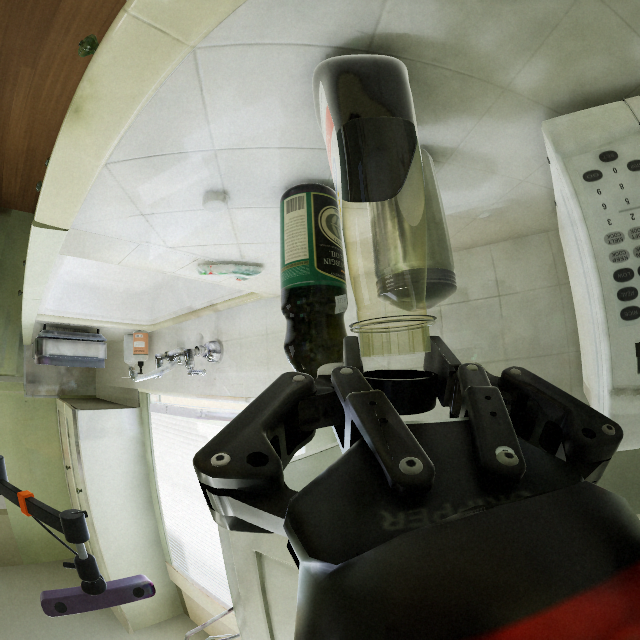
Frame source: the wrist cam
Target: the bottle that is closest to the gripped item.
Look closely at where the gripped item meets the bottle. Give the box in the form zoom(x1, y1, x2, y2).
zoom(310, 320, 450, 460)
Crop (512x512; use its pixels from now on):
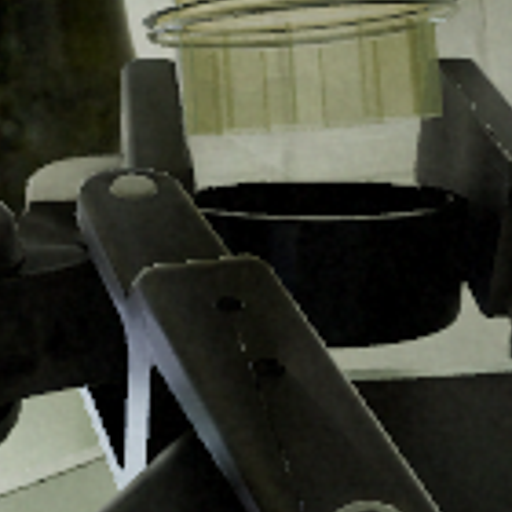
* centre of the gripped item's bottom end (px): [317, 196]
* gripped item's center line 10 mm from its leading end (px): [315, 270]
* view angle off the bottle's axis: 88.1 degrees
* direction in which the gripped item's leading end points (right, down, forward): [0.00, -1.00, 0.04]
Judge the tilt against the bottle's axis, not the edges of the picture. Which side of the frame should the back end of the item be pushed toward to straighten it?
Right
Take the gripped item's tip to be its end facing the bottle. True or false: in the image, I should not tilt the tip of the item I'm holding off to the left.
False
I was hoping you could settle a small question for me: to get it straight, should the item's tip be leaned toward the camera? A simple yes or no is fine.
No
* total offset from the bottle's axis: 1 mm
